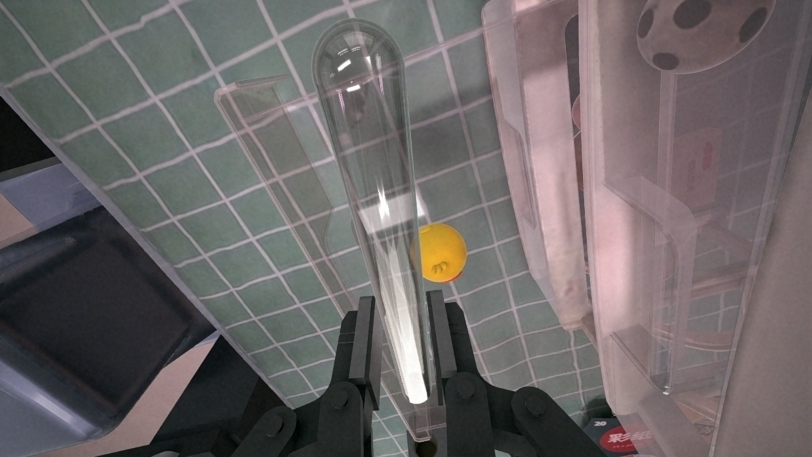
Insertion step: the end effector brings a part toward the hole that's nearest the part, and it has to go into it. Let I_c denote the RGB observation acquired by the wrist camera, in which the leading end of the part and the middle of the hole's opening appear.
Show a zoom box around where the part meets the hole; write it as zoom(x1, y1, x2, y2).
zoom(310, 267, 500, 457)
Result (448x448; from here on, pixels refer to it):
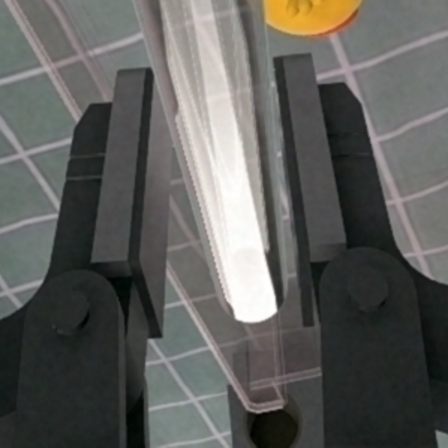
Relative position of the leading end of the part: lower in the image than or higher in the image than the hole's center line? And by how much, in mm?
Lower, 11.5 mm
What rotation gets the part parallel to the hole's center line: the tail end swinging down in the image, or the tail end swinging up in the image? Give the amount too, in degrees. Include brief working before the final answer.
Leading end at (251, 283)
50 mm back along its center line: (237, 204)
If it were straight, that would be at (237, 192)
The difference has a component of 12.4 px down in the image
At about 4.39 px/mm, that's 12.4 / 4.39 = 2.8 mm
Its tail end leans asin(2.8 / 50) = 3° that way, so its leading end points up in the image
Answer: Up, 3°
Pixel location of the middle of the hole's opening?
(272, 422)
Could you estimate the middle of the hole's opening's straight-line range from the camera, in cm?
39.8 cm
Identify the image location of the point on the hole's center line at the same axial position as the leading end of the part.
(244, 240)
